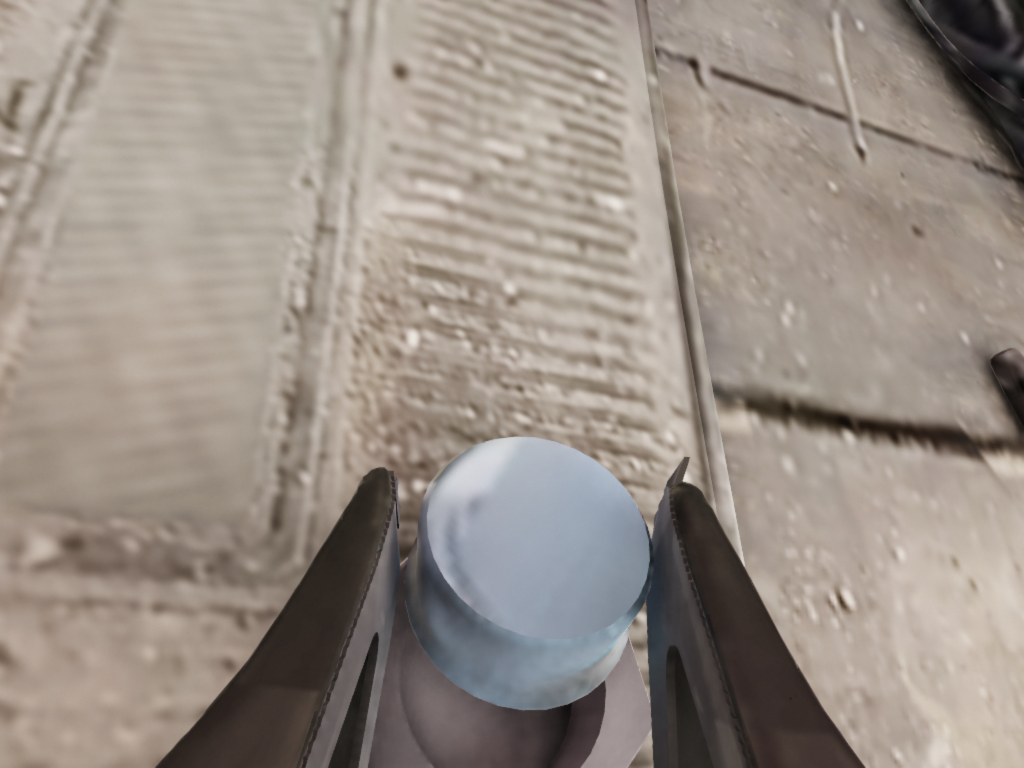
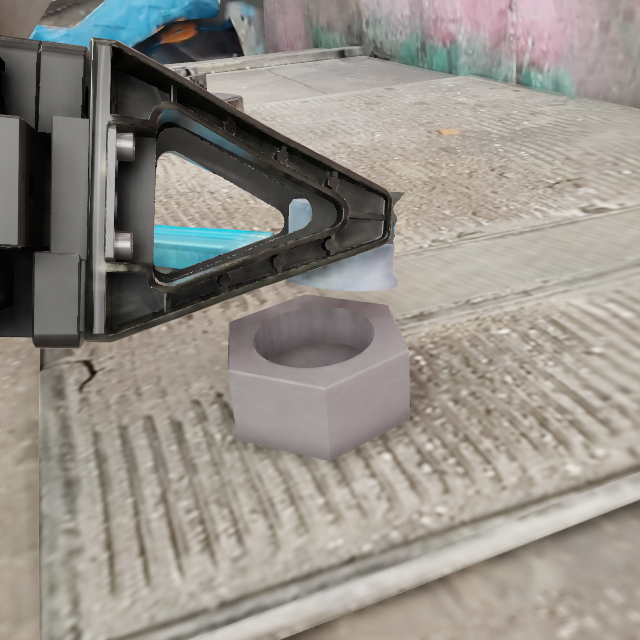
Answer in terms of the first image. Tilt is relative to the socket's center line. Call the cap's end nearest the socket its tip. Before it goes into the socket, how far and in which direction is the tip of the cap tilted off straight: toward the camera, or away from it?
6° away from the camera
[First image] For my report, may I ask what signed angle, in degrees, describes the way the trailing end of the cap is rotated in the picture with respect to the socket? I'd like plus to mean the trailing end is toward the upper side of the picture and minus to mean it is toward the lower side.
+15°
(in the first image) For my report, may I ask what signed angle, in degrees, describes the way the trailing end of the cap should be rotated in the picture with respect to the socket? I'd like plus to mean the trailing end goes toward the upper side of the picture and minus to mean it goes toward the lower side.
-15°
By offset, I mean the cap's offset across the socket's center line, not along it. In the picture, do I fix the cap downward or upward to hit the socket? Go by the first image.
Fix it downward in the picture.
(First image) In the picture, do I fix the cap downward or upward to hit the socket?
Fix it downward in the picture.
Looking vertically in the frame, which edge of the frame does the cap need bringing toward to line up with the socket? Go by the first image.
The bottom edge
